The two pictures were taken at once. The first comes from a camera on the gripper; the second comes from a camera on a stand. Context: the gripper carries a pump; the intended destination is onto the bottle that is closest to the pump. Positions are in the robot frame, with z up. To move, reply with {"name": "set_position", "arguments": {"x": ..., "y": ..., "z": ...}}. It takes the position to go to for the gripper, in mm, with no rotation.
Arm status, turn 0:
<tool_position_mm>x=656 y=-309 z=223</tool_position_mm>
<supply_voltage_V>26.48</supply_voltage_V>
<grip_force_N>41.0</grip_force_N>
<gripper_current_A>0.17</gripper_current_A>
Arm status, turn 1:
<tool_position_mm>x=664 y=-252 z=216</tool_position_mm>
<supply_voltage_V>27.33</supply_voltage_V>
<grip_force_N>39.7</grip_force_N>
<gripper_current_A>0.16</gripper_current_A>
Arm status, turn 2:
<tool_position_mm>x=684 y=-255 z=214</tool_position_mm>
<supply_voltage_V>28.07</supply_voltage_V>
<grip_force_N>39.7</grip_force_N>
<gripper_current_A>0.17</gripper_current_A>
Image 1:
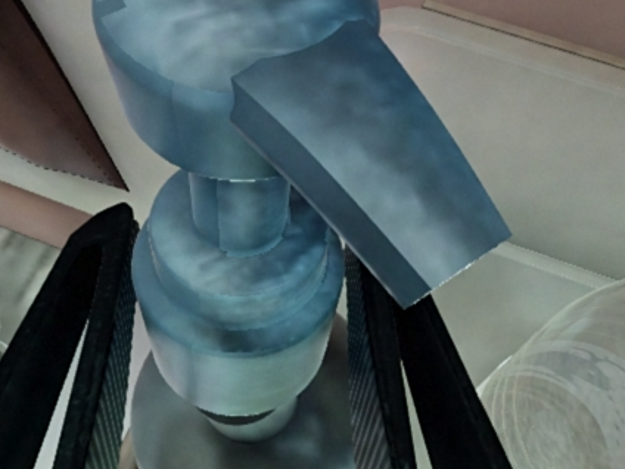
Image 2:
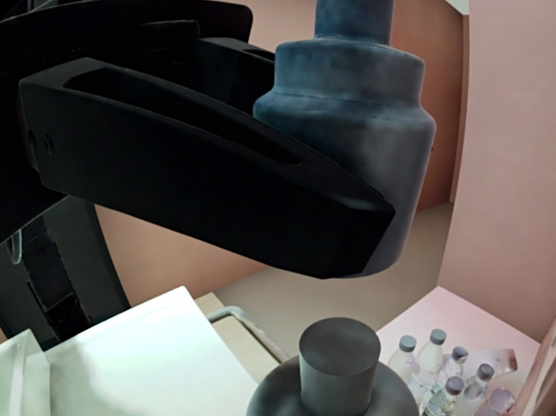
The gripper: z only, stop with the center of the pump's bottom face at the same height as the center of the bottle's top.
{"name": "set_position", "arguments": {"x": 684, "y": -255, "z": 179}}
